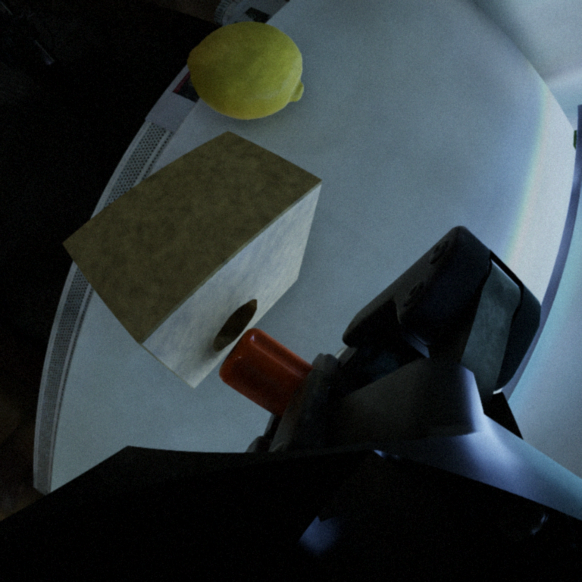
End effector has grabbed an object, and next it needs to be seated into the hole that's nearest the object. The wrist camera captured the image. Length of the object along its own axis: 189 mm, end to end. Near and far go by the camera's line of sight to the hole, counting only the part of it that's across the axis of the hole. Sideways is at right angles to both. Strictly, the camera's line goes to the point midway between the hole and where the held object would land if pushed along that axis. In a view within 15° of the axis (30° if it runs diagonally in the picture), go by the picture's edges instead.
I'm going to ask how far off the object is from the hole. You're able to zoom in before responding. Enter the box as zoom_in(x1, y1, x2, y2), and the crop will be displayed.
zoom_in(120, 270, 310, 460)
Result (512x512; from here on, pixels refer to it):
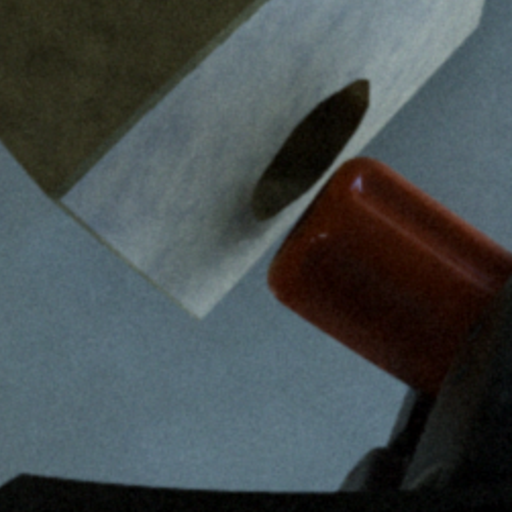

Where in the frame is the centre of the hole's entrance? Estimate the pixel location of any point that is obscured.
[312, 151]

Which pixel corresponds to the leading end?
[304, 215]

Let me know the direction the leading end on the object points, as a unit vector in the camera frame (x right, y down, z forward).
[-0.80, -0.59, -0.10]

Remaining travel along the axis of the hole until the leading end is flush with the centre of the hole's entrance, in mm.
6 mm

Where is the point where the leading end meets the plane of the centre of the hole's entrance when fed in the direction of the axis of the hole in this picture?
[278, 192]

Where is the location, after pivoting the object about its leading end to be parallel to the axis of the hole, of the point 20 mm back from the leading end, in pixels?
[397, 293]

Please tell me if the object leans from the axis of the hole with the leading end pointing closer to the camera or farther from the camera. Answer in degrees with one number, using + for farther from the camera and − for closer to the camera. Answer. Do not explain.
-17

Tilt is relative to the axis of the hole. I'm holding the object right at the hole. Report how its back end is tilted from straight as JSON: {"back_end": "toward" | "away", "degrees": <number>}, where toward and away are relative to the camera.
{"back_end": "away", "degrees": 17}

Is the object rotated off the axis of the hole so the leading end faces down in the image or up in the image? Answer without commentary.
Down

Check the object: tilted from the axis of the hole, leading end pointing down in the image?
Yes

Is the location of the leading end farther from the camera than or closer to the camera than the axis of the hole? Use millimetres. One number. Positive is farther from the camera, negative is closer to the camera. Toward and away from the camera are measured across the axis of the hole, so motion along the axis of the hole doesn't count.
0

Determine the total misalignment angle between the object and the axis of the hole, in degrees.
18
